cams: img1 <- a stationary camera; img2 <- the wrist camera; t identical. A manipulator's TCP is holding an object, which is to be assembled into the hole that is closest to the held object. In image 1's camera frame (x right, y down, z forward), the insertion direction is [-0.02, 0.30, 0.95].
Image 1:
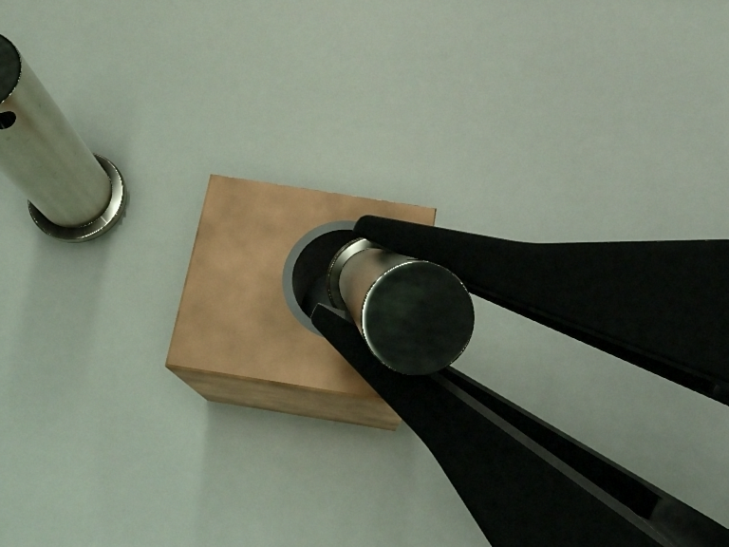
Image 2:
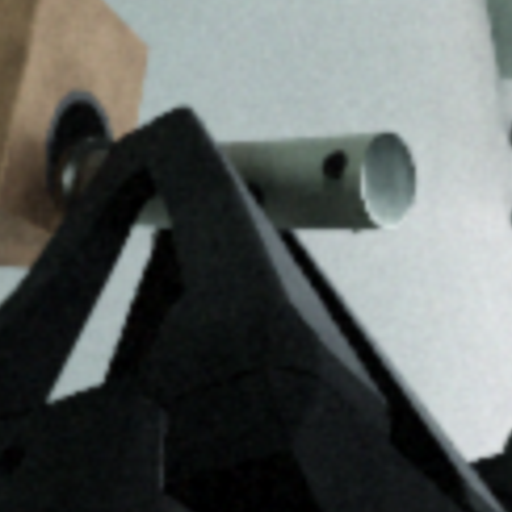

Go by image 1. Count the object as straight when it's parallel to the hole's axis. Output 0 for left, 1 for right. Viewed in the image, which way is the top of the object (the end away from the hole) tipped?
1
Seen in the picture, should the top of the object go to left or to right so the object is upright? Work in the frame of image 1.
left
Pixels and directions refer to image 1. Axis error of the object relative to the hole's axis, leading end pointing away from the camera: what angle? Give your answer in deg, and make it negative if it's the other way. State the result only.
21
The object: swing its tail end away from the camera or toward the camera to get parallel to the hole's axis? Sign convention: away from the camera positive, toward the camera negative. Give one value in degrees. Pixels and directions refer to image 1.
21
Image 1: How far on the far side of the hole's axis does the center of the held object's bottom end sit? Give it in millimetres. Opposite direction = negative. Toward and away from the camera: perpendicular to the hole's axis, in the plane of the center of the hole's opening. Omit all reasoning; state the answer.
-1
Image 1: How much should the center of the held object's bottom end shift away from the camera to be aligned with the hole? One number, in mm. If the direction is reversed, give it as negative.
1
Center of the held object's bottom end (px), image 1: (372, 282)
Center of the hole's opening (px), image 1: (345, 279)
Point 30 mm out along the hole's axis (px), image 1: (344, 226)
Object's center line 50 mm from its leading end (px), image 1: (404, 307)
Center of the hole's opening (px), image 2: (82, 159)
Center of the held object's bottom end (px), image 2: (91, 187)
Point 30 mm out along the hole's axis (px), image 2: (237, 156)
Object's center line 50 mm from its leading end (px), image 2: (316, 183)
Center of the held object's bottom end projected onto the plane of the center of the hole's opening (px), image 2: (74, 187)
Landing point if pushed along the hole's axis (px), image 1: (372, 287)
